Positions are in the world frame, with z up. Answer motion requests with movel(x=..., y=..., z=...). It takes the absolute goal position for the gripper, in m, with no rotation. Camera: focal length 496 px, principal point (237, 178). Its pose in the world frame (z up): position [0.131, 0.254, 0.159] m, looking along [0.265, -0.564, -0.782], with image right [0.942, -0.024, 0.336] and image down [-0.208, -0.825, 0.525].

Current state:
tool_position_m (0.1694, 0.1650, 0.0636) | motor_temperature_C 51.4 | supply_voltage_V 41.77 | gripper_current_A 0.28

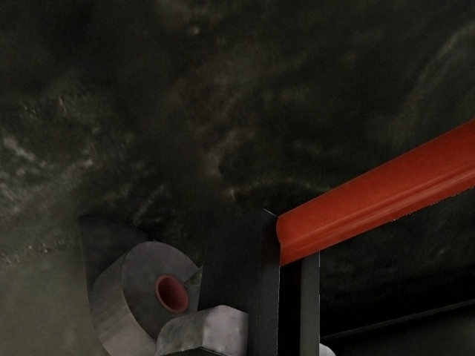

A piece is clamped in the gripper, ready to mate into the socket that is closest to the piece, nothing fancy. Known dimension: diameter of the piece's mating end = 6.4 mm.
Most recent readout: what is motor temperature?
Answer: 51.4 C

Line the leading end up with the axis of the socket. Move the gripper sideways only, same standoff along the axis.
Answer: movel(x=0.1706, y=0.1644, z=0.0623)
